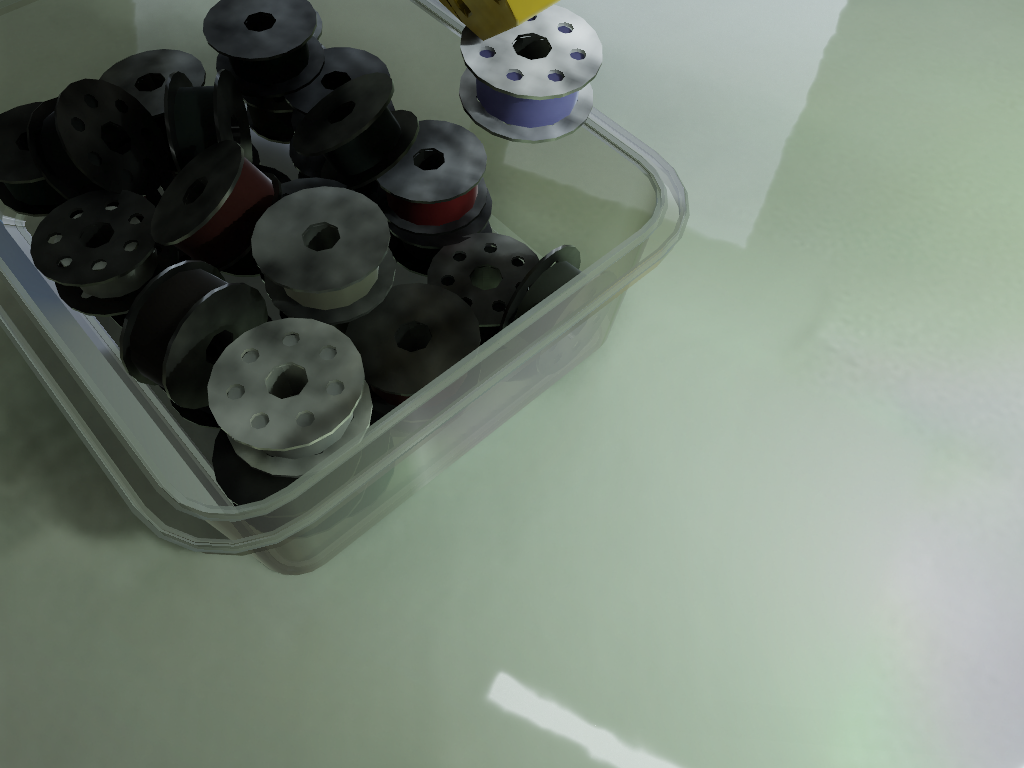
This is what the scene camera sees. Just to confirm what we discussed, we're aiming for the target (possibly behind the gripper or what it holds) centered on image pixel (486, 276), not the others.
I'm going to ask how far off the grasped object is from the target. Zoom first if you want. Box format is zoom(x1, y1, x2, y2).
zoom(310, 0, 710, 400)
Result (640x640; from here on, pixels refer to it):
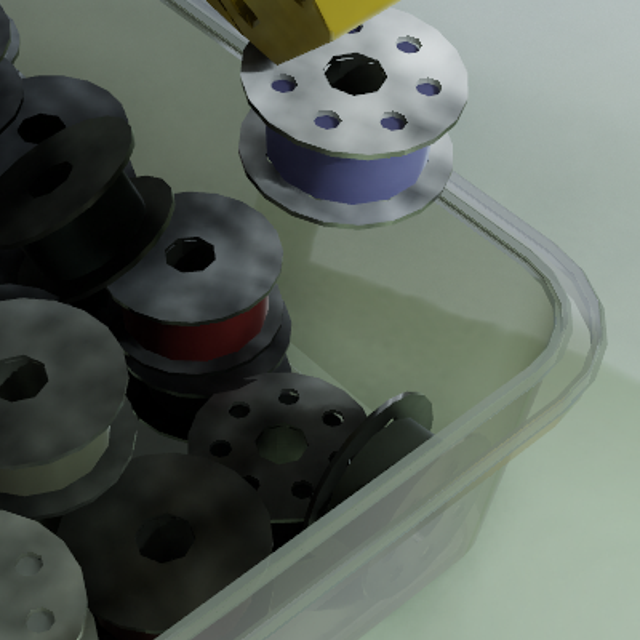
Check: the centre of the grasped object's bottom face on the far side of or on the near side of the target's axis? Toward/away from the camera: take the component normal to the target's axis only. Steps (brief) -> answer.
Lower end at (346, 151), target at (281, 442)
Gap along the axis ≈ 28.4 mm
Pushed straight on, it lands at (337, 354)
Its miss has a component of 89.8 px to the far side
Scale that way ≈ 6.72 px/mm
Offset = 89.8 / 6.72 = 13.4 mm
=> Far side
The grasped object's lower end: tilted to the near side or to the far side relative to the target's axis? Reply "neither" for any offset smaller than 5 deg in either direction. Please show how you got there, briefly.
If it were straight, the grasped object would be seen about 52° from end-on
It's seen about 49° from end-on
Its top leans 52 - 49 = 3° to the near side, so its lower end points to the far side
=> neither
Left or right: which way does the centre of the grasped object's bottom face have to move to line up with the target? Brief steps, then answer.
Lower end at (346, 151), target at (281, 442)
Gap along the axis ≈ 28.4 mm
Pushed straight on, it lands at (337, 354)
Its miss has a component of 53.5 px right
Scale that way ≈ 8.79 px/mm
Offset = 53.5 / 8.79 = 6.1 mm
=> Left
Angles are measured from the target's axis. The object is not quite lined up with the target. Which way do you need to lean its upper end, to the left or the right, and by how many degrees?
To the left, 3°
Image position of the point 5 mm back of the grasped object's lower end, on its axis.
(351, 108)
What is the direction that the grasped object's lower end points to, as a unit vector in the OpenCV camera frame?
[-0.08, 0.48, 0.87]
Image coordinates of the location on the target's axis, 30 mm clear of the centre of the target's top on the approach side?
(279, 232)
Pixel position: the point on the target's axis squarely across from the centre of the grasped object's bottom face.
(279, 245)
